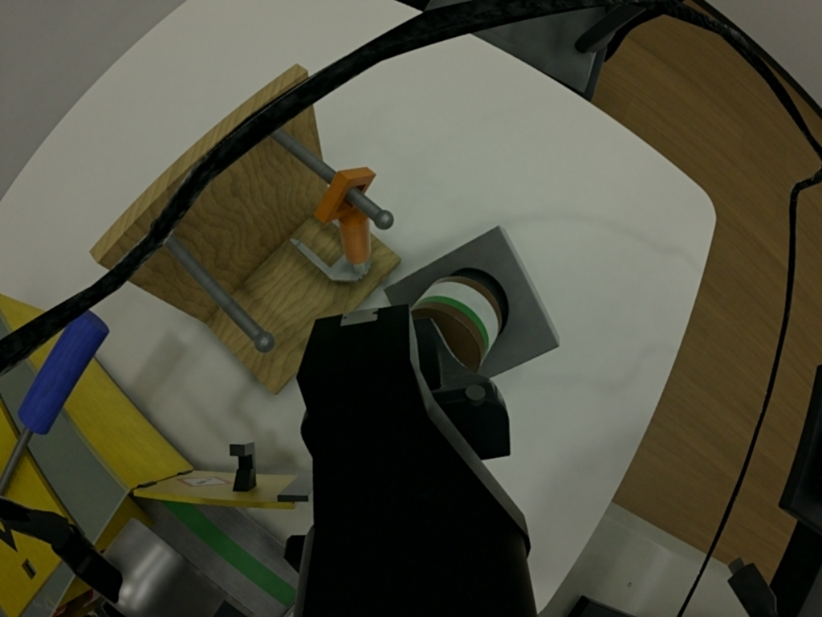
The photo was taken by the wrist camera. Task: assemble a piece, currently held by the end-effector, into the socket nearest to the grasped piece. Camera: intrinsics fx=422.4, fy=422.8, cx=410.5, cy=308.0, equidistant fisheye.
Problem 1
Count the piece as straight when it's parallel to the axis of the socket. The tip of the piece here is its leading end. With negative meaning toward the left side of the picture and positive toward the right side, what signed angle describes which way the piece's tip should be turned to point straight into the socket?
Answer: -10°
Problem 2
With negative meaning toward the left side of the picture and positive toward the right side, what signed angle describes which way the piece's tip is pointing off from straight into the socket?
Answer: +10°
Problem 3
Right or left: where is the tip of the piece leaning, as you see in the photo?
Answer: right
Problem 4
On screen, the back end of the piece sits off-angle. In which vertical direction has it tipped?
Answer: Down
